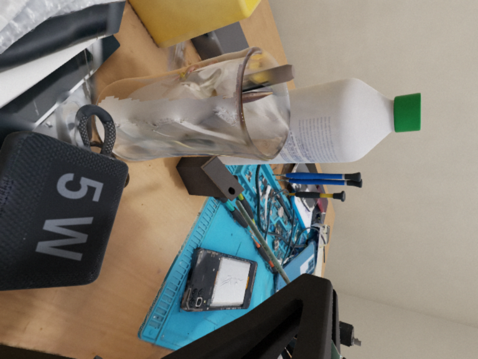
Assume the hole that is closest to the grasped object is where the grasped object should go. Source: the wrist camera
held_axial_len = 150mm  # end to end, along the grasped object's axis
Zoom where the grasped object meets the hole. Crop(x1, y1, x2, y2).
crop(190, 160, 290, 260)
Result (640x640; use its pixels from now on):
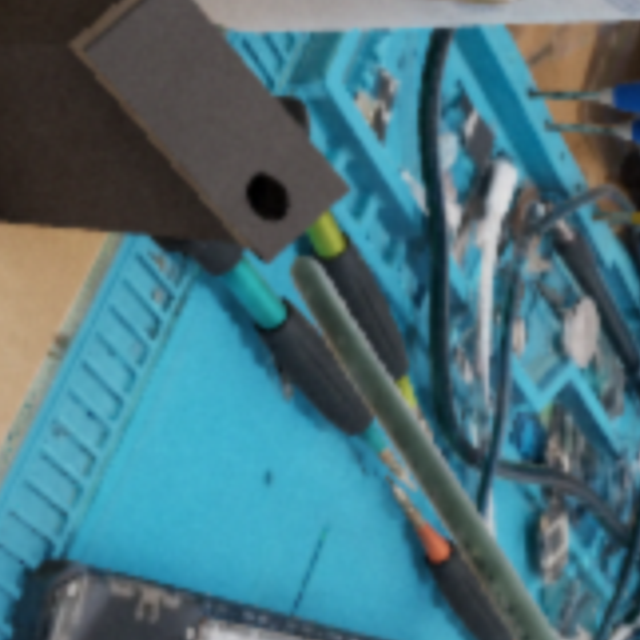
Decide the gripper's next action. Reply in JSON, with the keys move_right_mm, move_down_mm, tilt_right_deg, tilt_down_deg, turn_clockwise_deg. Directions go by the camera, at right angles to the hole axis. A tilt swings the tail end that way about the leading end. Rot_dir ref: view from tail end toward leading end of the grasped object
{"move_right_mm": 1.1, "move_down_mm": -6.1, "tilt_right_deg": -2, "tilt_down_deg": -14, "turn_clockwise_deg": 0}
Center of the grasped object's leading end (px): [303, 268]
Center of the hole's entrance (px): [267, 197]
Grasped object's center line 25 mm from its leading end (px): [353, 350]
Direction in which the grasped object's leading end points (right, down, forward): [-0.25, -0.32, 0.91]
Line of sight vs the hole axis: 13.7 degrees
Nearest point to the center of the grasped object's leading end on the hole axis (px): [311, 223]
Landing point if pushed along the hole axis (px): [260, 237]
